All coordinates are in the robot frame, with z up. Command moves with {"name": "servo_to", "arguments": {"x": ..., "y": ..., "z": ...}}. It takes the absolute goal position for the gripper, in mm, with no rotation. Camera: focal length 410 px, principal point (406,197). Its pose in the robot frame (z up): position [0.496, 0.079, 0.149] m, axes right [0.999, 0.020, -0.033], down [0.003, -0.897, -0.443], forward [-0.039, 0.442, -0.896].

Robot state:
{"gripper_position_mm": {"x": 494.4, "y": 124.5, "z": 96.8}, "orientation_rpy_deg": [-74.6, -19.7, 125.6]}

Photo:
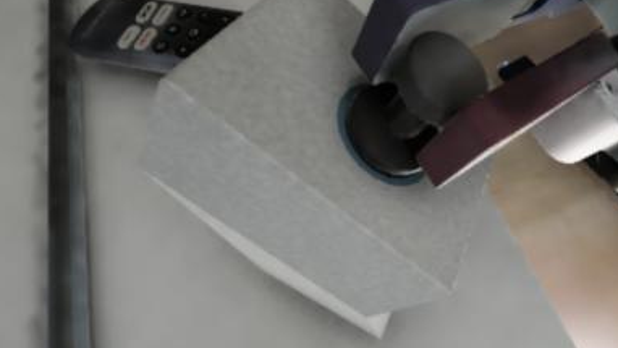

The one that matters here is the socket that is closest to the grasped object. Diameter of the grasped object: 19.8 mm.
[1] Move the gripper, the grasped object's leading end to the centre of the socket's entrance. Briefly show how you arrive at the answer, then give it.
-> Now at {"x": 494.4, "y": 124.5, "z": 96.8}
Move by {"x": -0.7, "y": 0.4, "z": -1.3}
x: 494.4 - 0.7 = 493.7
y: 124.5 + 0.4 = 124.9
z: 96.8 - 1.3 = 95.5
So: {"name": "servo_to", "arguments": {"x": 493.7, "y": 124.9, "z": 95.5}}
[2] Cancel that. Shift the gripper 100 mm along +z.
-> {"name": "servo_to", "arguments": {"x": 494.4, "y": 124.5, "z": 196.8}}
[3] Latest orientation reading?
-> [-74.6, -19.7, 125.6]
